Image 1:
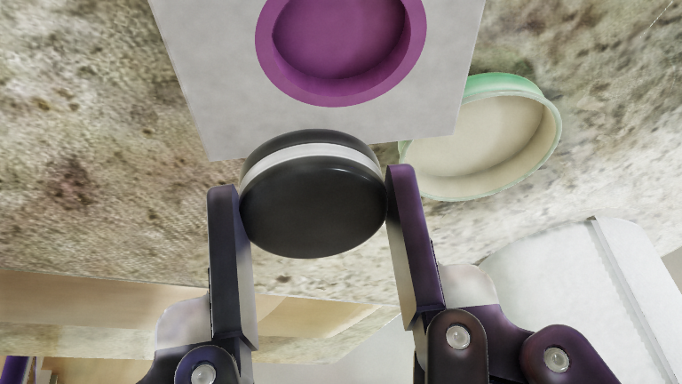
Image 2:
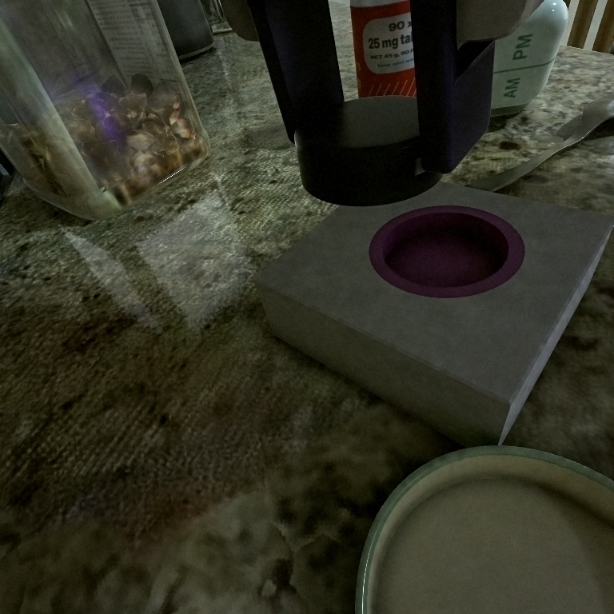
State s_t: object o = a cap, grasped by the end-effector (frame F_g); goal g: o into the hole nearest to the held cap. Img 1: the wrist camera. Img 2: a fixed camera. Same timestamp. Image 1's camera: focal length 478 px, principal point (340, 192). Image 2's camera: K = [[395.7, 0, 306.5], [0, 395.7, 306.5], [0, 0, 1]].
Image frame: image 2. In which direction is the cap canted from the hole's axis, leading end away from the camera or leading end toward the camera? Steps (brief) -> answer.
If it were straight, the cap would be seen about 62° from end-on
It's seen about 65° from end-on
Its back end leans 65 - 62 = 3° away from the camera, so its leading end points toward the camera
Final answer: toward
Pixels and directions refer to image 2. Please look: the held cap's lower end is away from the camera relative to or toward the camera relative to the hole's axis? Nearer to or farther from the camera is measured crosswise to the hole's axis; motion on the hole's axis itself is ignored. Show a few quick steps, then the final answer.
Image 2: leading end at (371, 171), hole at (442, 246)
Image 1: leading end at (310, 180), hole at (341, 43)
Let g be the gap along the axis, d the offset away from image 2's camera, and s the offset to the right in image 2
s ≈ -21.6 mm
In image 2 it looks 20.6 mm out along the axis: 0.79 g + 0.61 d + 0.06 s = 20.6
In image 1 it looks 34.3 mm out along the axis: 0.6 g - 0.74 d - 0.31 s = 34.3
Solving: g = 34.8 mm, d = -9.1 mm
Final answer: toward
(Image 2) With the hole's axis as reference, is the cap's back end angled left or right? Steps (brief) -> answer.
Leading end at (371, 171)
10 mm back along its center line: (369, 136)
If it were straight, that would be at (368, 136)
The difference has a component of 1.5 px right
At about 3.8 px/mm, that's 1.5 / 3.8 = 0.4 mm
Its back end leans asin(0.4 / 10) = 2° that way, so its leading end points left
Final answer: right
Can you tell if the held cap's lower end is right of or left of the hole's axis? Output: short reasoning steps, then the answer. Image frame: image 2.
Leading end at (371, 171), hole at (442, 246)
Gap along the axis ≈ 34.9 mm
Pushed straight in, it lands at (378, 265)
Its miss has a component of 64.3 px left
Scale that way ≈ 2.98 px/mm
Offset = 64.3 / 2.98 = 21.6 mm
Final answer: left
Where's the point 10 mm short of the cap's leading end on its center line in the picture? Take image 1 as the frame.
(313, 207)
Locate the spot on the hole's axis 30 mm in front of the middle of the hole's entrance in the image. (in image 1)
(356, 114)
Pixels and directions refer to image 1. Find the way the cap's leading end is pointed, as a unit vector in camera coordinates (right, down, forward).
[-0.13, -0.76, 0.64]
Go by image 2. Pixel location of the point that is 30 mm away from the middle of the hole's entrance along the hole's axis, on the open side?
(448, 165)
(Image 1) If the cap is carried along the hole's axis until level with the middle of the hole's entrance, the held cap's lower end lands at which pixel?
(301, 96)
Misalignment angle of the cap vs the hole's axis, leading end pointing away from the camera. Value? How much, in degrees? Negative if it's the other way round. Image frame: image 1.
4
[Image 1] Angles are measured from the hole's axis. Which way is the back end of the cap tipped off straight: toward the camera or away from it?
The back end is tipped toward the camera.
